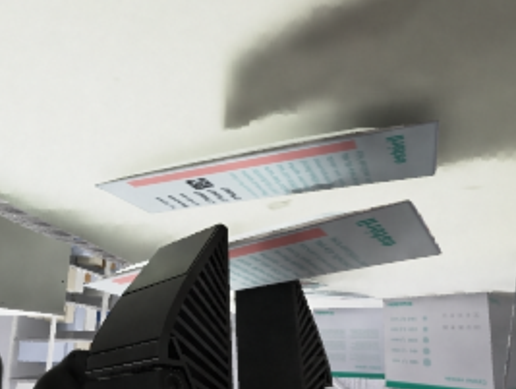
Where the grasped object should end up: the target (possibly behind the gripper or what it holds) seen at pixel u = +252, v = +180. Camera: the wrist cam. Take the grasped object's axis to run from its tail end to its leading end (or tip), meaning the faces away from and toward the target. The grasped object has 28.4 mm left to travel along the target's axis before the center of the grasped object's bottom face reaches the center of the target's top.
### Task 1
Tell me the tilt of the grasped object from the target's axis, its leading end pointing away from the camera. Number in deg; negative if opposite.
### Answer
+9
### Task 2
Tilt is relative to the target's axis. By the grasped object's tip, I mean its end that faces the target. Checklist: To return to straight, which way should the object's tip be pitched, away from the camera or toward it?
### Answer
The tip should be pitched 9° toward the camera.
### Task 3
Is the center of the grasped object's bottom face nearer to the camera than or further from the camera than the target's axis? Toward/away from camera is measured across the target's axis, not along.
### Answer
nearer
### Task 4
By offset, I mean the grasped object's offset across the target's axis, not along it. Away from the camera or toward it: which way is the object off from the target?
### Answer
toward
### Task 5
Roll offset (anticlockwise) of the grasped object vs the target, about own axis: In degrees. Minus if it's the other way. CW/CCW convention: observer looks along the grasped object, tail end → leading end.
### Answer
+11
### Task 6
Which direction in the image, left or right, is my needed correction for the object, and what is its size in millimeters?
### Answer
Right, 6 mm
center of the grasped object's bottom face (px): (234, 250)
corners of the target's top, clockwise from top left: (91, 185), (441, 119), (436, 175), (150, 214)
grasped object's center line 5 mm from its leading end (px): (233, 263)
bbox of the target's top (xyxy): [91, 119, 441, 214]
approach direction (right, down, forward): [0.03, -0.98, 0.17]
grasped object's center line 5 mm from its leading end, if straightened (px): (233, 264)
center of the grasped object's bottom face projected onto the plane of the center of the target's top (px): (237, 174)
